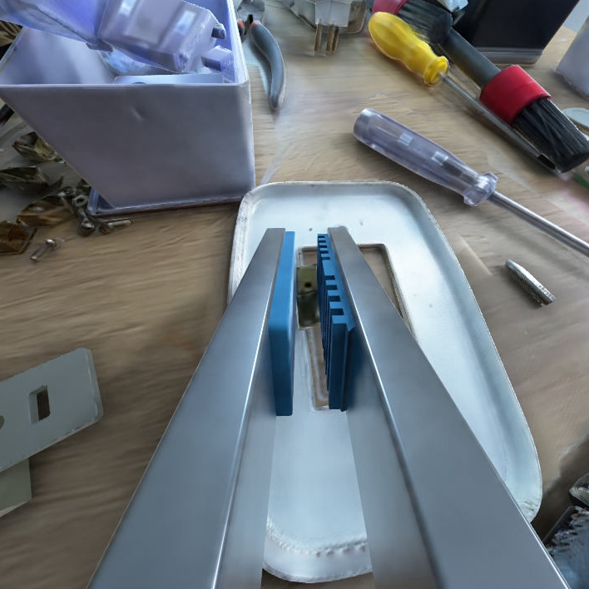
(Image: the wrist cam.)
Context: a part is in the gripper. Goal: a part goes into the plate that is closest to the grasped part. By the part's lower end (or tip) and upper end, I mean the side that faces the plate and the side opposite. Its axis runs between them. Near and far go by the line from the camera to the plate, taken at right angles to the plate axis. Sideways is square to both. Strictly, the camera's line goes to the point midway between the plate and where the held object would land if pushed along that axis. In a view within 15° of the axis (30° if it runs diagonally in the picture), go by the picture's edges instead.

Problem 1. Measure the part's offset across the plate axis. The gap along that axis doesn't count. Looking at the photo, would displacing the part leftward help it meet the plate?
No
